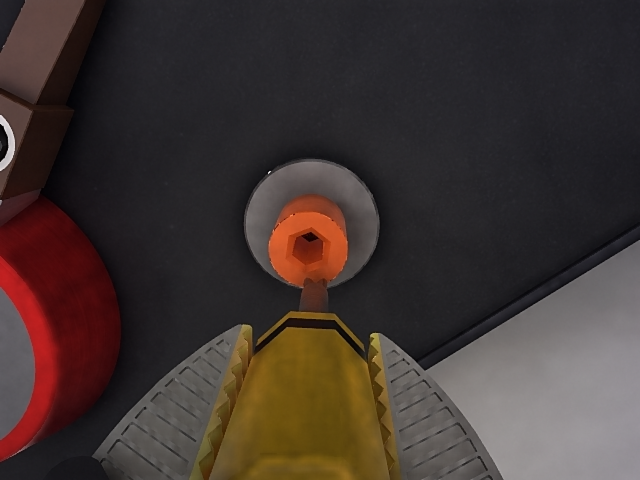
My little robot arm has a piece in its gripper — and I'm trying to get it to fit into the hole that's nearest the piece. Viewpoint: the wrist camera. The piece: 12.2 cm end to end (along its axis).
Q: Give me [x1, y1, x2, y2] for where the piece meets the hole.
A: [200, 210, 390, 400]
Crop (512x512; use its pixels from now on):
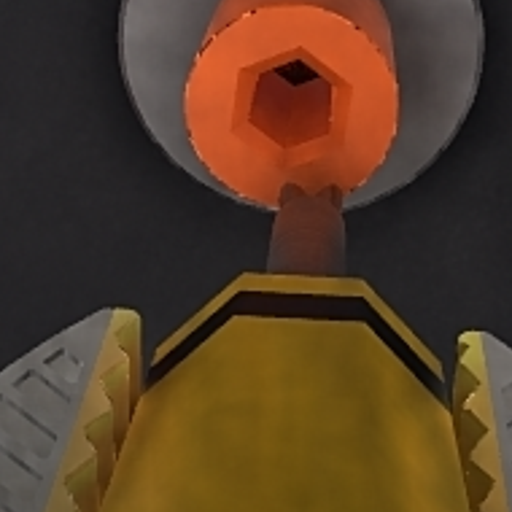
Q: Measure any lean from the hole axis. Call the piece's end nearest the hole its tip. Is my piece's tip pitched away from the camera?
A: Yes.
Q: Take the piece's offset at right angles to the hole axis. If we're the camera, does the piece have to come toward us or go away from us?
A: toward us
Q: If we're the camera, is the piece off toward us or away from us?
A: away from us
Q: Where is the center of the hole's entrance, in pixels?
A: [291, 109]
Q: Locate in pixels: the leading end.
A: [310, 209]
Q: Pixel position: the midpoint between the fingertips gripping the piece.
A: [295, 405]
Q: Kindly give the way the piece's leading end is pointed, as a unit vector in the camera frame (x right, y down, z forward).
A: [0.01, -0.17, 0.99]
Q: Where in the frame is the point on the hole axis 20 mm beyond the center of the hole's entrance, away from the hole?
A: [283, 160]
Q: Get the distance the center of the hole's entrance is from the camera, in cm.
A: 18.1 cm
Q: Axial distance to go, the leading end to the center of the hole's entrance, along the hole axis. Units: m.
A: 0.0020 m
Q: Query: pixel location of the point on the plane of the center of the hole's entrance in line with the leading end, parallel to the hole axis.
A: [311, 203]
